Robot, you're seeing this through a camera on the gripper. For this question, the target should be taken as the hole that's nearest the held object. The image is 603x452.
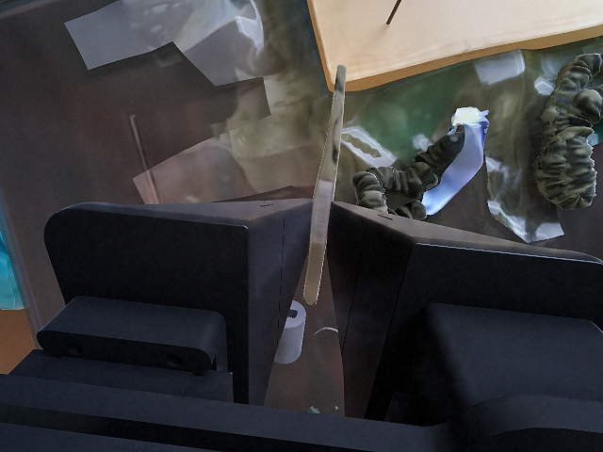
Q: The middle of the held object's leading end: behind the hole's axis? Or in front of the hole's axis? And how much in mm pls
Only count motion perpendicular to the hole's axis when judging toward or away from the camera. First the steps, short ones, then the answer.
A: Leading end at (309, 304), hole at (287, 312)
Gap along the axis ≈ 9.4 mm
Pushed straight in, it lands at (307, 319)
Its miss has a component of 3.8 px toward the viewer
Scale that way ≈ 1.71 px/mm
Offset = 3.8 / 1.71 = 2.2 mm
=> in front, 2.2 mm
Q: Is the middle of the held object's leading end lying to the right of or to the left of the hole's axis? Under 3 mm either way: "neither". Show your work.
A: Leading end at (309, 304), hole at (287, 312)
Gap along the axis ≈ 9.4 mm
Pushed straight in, it lands at (307, 319)
Its miss has a component of 20.5 px to the right
Scale that way ≈ 2.19 px/mm
Offset = 20.5 / 2.19 = 9.4 mm
=> right
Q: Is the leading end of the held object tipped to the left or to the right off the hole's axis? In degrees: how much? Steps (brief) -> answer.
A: Leading end at (309, 304)
50 mm back along its center line: (323, 206)
If it were straight, that would be at (323, 206)
The difference has a component of 0.4 px to the left
At about 2.84 px/mm, that's 0.4 / 2.84 = 0.1 mm
Its back end leans asin(0.1 / 50) = 0° that way
=> 0°
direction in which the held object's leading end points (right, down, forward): [-0.08, 0.83, 0.55]
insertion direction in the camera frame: [-0.09, 0.83, 0.55]
